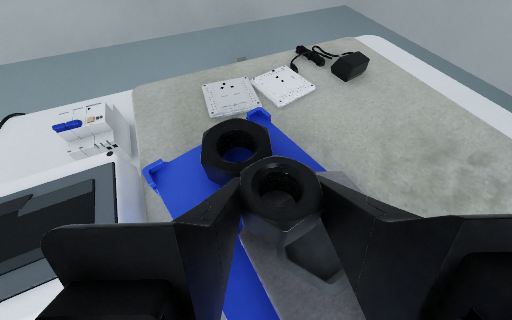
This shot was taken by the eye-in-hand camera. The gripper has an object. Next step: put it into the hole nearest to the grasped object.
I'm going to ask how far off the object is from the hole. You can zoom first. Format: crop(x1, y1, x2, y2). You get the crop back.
crop(170, 60, 430, 320)
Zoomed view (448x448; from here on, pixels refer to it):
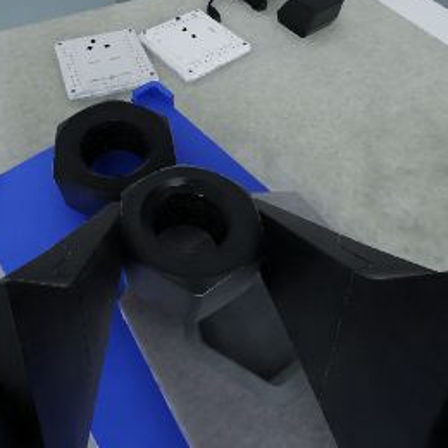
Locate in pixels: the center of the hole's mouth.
(260, 299)
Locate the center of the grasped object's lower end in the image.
(184, 257)
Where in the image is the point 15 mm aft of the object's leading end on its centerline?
(187, 235)
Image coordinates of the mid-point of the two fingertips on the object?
(178, 214)
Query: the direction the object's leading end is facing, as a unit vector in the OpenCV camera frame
[0.02, 0.67, 0.74]
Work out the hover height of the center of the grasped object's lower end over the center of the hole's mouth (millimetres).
3.6
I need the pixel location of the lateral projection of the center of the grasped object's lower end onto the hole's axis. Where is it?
(263, 296)
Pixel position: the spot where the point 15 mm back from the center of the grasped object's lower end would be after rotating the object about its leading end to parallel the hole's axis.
(188, 242)
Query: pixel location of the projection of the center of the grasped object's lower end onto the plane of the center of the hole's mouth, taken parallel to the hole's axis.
(183, 260)
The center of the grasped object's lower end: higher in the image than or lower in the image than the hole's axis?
Higher
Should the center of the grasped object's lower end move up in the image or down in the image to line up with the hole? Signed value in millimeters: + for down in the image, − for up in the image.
13.7
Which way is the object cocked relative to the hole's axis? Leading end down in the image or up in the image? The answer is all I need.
Down
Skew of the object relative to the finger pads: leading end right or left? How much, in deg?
0.4 degrees left
